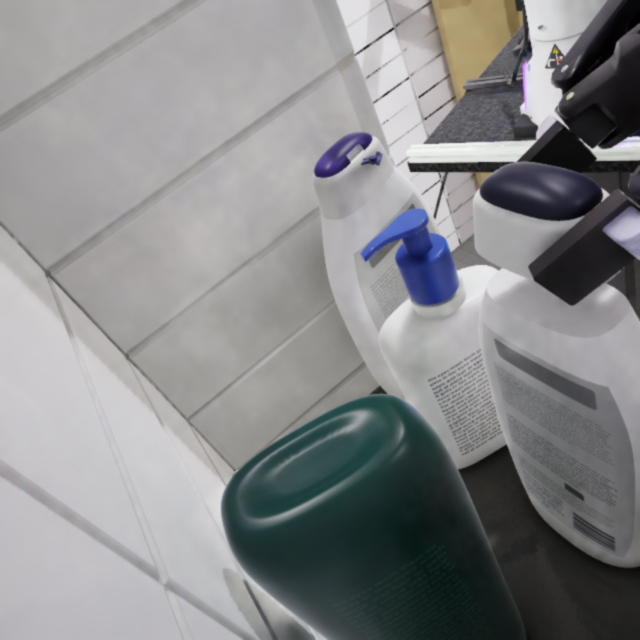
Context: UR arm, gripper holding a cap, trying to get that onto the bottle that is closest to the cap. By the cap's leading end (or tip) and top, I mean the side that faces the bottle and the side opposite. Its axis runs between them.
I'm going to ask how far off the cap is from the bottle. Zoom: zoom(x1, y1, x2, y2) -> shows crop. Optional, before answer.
zoom(380, 140, 640, 400)
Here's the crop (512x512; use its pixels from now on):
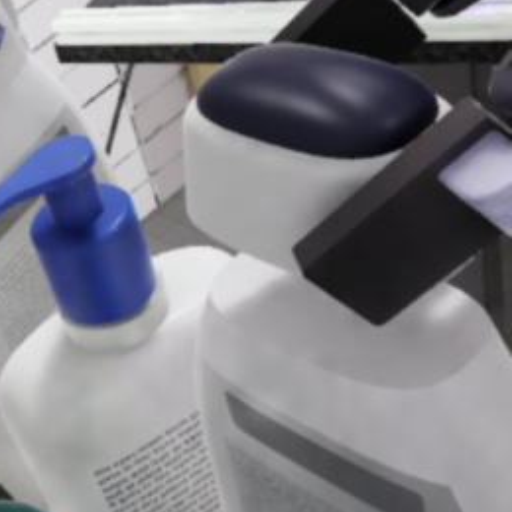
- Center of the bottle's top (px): (339, 305)
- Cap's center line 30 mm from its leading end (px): (307, 86)
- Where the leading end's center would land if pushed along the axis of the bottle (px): (341, 311)

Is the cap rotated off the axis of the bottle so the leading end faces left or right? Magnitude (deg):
Left, 2°

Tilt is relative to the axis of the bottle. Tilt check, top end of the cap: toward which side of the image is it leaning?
Right

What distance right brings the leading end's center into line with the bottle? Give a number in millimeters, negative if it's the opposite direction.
-0.1

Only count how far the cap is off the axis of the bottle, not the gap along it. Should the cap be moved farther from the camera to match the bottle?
Yes

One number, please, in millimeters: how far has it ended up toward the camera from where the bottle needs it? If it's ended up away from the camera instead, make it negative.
+2.0 mm

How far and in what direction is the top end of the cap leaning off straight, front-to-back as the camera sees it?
2° away from the camera

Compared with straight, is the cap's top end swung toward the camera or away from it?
The top end is swung away from the camera.
